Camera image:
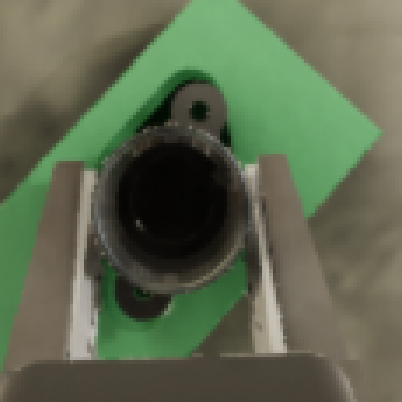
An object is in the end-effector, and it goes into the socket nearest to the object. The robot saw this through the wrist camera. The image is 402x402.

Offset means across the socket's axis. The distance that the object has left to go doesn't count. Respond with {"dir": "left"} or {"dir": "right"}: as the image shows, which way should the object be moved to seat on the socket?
{"dir": "left"}

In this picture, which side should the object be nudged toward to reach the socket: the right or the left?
It should be nudged toward the left.

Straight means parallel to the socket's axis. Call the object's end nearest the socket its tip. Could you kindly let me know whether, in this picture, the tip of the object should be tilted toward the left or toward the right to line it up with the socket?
The tip should be tilted toward the right.

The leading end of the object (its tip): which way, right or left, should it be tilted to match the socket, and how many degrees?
Right, 4°
